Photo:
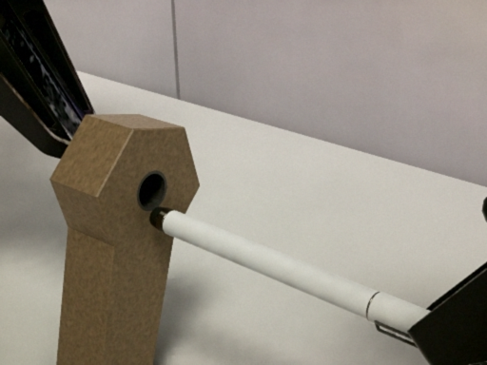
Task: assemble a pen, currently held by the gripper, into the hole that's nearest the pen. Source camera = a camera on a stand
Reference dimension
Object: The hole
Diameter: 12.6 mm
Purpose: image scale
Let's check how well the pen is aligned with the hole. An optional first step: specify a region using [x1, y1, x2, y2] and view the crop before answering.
[100, 120, 240, 260]
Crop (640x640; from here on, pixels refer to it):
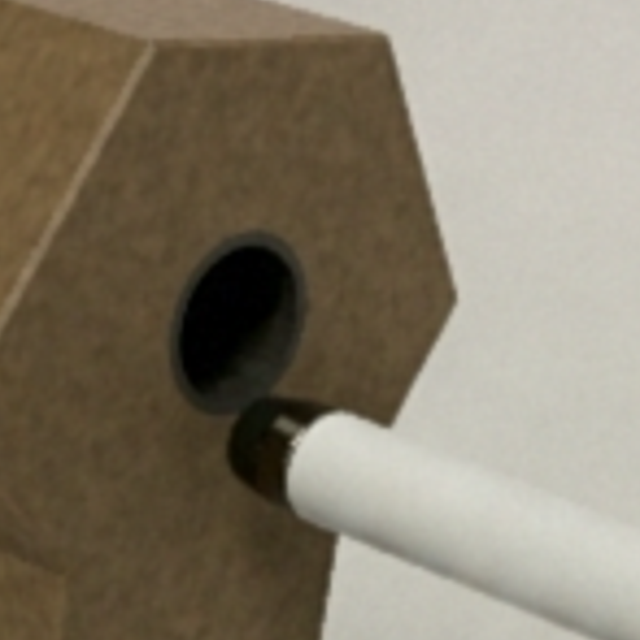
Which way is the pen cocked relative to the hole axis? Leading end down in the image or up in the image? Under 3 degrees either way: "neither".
neither
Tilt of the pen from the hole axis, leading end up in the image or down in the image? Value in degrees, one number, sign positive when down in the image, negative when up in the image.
-1
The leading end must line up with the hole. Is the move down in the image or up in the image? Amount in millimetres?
7.7 mm up
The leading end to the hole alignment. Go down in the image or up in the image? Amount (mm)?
7.7 mm up
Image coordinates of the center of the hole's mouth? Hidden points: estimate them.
(239, 323)
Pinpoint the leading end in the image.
(243, 432)
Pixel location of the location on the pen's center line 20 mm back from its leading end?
(433, 510)
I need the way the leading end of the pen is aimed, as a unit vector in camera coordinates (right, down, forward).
[-0.76, -0.27, 0.60]
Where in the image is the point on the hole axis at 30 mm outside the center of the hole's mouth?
(534, 428)
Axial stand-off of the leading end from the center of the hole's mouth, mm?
3.4 mm
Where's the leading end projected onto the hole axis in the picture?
(270, 335)
